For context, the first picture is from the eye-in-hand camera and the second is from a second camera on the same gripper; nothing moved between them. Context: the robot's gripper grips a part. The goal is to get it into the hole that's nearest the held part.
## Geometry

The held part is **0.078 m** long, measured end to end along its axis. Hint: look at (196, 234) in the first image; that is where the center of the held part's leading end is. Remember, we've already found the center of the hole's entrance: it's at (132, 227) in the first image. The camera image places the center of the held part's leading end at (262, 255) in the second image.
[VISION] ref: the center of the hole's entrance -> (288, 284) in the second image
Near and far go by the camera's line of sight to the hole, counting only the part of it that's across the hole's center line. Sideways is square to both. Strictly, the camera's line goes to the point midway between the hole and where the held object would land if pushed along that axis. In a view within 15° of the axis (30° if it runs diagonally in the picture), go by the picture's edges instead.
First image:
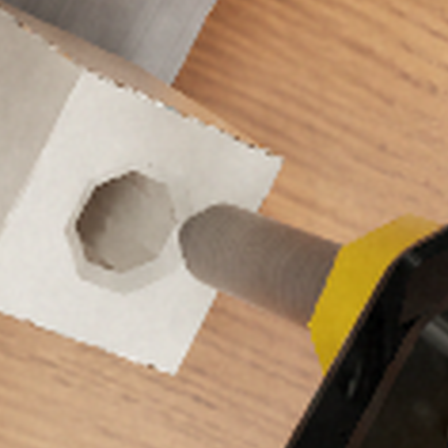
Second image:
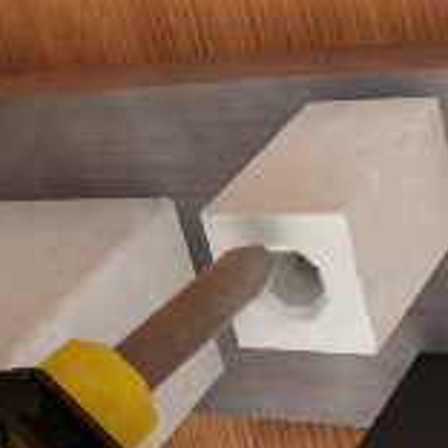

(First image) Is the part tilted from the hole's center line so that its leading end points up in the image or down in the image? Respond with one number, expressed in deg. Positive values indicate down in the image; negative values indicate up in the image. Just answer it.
7
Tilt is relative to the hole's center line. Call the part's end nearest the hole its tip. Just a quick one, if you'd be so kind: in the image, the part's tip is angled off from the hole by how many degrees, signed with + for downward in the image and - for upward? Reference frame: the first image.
+7°
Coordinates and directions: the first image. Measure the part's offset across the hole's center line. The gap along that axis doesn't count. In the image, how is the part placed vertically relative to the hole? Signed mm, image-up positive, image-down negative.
-1 mm
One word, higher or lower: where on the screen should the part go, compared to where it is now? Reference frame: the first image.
higher
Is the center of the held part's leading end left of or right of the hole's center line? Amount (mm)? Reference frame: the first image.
right, 6 mm
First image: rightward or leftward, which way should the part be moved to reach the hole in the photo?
leftward
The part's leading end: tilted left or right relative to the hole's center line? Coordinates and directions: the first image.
left
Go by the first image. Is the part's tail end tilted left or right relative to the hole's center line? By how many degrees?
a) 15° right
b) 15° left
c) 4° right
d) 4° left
c
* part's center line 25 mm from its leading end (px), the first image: (327, 288)
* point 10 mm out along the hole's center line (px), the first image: (171, 260)
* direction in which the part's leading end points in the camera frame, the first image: [-0.57, -0.06, 0.82]
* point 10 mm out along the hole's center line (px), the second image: (258, 319)
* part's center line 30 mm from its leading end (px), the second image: (137, 366)
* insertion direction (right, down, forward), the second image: [0.53, -0.56, 0.63]
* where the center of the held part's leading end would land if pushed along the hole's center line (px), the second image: (267, 250)
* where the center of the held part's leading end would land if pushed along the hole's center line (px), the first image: (189, 229)
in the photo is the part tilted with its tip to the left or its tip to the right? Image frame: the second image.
right
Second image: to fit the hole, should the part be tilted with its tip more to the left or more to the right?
left
